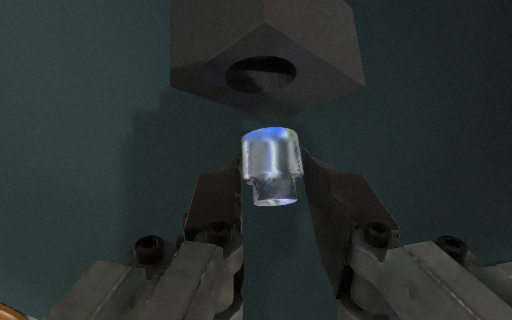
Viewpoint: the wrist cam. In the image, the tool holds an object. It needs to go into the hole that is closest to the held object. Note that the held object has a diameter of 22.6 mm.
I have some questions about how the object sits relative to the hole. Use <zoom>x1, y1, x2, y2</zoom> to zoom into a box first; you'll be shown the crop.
<zoom>150, 50, 390, 290</zoom>
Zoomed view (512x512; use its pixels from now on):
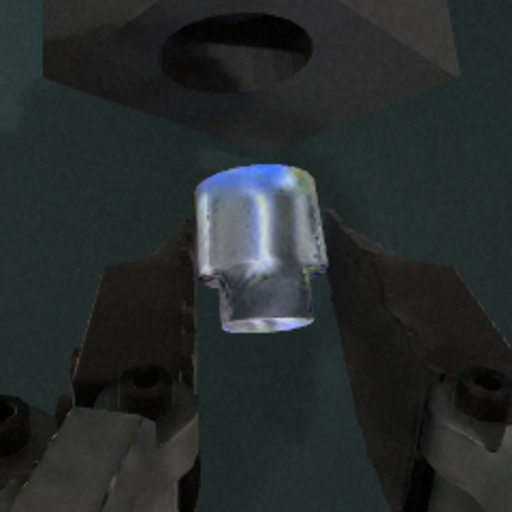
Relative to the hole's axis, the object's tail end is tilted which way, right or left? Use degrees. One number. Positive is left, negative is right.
-1
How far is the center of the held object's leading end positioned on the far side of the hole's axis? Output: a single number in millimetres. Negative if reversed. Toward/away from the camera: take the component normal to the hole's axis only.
9
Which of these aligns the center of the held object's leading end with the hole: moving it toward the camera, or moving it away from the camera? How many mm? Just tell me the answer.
Toward, 9 mm
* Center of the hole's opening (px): x=235, y=57
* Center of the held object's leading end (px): x=254, y=184
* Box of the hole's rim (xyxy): [157, 12, 312, 93]
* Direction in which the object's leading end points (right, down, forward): [-0.08, -0.95, 0.31]
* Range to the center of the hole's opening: 12.8 cm
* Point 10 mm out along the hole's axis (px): x=239, y=108
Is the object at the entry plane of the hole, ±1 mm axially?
No
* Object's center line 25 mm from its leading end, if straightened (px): x=266, y=319
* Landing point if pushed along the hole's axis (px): x=245, y=81
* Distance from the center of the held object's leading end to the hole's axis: 10 mm
